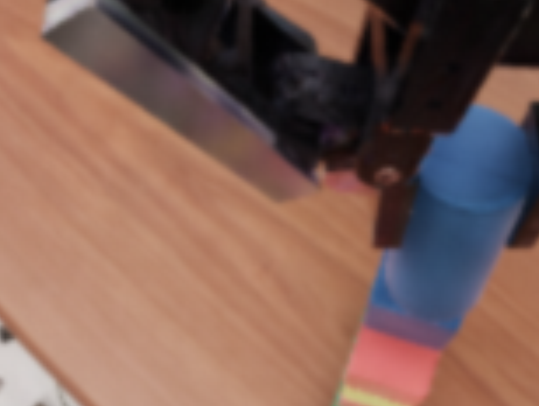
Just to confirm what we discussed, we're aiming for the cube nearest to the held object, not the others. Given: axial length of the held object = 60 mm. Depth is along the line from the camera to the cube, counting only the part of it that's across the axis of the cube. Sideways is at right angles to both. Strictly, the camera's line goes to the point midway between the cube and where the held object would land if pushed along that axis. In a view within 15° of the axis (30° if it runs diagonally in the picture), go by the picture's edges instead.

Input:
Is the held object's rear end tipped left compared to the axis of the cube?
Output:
yes
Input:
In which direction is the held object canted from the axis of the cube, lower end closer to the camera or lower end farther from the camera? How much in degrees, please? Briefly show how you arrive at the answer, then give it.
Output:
If it were straight, the held object would be seen about 22° from end-on
It's seen about 28° from end-on
Its rear end leans 28 - 22 = 6° farther from the camera, so its lower end points closer to the camera
=> 6° closer
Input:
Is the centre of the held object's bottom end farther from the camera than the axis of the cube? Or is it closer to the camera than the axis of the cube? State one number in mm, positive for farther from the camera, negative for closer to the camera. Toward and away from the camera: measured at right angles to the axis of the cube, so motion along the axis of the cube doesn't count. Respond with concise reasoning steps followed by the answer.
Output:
Lower end at x=434, y=276, cube at x=427, y=273
Gap along the axis ≈ 7.8 mm
Pushed straight on, it lands at x=430, y=285
Its miss has a component of 9.2 px closer to the camera
Scale that way ≈ 3.01 px/mm
Offset = 9.2 / 3.01 = 3.1 mm
=> -3.1
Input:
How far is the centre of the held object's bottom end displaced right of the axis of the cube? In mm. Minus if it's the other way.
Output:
2.5
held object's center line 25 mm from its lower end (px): x=448, y=234
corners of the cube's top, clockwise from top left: x=394, y=217, x=483, y=246, x=460, y=331, x=367, y=301
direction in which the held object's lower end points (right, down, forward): [0.03, 0.34, 0.94]
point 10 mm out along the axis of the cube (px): x=432, y=262
